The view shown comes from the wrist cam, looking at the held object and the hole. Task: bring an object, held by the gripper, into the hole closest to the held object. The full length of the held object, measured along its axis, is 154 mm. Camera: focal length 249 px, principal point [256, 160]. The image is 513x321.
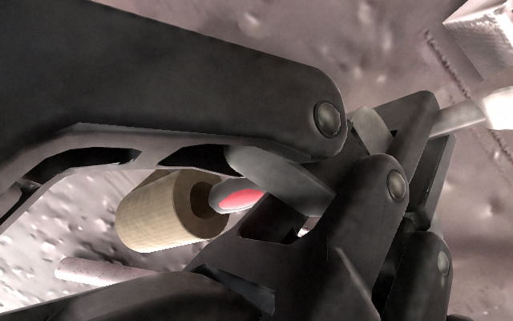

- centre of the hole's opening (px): [204, 199]
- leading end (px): [215, 200]
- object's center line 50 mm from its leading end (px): [277, 179]
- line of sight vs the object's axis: 35 deg
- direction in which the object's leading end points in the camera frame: [-0.67, 0.30, 0.68]
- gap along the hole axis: 4.6 mm
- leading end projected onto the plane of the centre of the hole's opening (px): [209, 202]
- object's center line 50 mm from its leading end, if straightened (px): [289, 176]

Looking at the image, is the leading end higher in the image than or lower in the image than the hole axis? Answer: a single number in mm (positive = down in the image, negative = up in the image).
2.3

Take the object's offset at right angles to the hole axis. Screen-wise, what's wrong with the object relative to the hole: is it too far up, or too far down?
It's too far down on the screen.

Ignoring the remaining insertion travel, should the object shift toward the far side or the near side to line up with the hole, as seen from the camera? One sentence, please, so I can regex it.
It should shift toward the near side.

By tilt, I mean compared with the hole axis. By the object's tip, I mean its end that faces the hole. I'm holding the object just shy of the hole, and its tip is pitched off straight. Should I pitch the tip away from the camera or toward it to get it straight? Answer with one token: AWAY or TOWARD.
TOWARD

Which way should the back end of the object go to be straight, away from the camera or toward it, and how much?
Away from the camera, 12 degrees.
